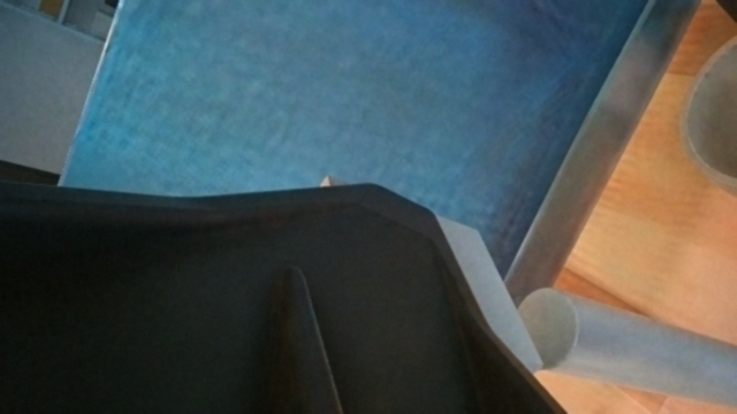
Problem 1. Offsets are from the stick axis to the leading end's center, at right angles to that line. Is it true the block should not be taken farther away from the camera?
Yes
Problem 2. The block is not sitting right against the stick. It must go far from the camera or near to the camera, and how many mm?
Near to the camera, by 2 mm.
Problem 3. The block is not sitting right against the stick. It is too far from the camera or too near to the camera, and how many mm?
Too far from the camera, by 2 mm.
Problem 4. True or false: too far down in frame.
True
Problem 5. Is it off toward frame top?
No
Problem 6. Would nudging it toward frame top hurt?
No
